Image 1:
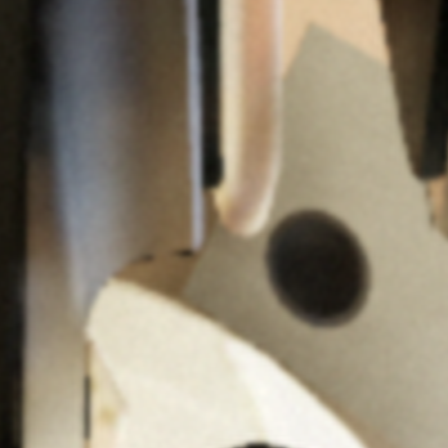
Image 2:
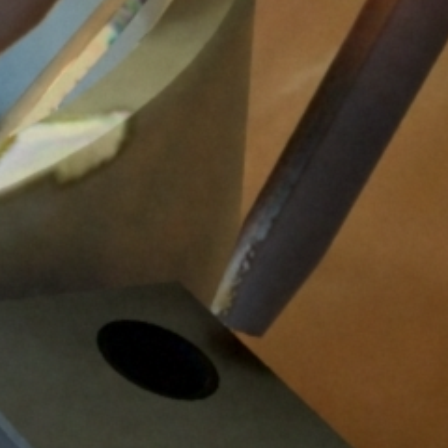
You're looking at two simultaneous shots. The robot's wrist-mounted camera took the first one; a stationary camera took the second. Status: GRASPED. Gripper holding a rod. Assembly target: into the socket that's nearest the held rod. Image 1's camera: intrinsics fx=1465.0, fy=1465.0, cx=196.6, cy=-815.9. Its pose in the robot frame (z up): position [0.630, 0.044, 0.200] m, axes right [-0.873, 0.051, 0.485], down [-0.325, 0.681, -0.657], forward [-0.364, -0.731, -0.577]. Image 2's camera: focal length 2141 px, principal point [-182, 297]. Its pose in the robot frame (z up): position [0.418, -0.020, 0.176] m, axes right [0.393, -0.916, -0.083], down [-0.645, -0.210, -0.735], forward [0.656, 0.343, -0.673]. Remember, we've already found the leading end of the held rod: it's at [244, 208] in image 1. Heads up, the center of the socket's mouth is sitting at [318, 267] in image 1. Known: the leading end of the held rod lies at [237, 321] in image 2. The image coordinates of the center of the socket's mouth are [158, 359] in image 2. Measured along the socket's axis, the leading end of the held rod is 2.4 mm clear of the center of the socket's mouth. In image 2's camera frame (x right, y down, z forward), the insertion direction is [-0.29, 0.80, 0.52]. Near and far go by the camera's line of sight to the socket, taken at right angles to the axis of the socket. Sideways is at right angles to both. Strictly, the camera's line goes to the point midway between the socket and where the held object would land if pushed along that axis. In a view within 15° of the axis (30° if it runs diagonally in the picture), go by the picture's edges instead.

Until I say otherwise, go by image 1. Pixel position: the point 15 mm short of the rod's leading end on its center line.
[243, 108]
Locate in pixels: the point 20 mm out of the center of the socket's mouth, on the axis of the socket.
[366, 140]
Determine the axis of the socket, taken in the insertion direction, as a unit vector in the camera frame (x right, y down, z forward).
[-0.18, 0.89, 0.43]
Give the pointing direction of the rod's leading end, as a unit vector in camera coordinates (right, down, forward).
[0.02, 0.91, 0.42]
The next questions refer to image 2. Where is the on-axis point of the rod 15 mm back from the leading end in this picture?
[328, 160]
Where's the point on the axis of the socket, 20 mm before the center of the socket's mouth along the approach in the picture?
[260, 147]
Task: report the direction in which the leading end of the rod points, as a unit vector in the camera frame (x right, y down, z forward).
[-0.40, 0.84, 0.36]
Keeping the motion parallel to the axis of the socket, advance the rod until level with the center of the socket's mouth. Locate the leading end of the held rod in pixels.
[225, 344]
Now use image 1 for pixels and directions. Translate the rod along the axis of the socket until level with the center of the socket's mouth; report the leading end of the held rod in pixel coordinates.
[239, 223]
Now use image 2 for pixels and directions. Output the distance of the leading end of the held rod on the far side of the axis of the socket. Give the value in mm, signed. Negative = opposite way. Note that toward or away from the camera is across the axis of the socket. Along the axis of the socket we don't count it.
7
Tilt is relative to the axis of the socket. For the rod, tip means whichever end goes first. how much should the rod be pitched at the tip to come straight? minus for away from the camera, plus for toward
-11°
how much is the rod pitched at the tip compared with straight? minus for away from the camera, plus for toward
+11°
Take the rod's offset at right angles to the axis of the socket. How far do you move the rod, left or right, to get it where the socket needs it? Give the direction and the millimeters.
4 mm left
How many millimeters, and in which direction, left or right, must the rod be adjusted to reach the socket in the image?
4 mm, left
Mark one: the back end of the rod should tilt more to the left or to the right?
left
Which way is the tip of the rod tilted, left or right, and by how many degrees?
Left, 3 degrees
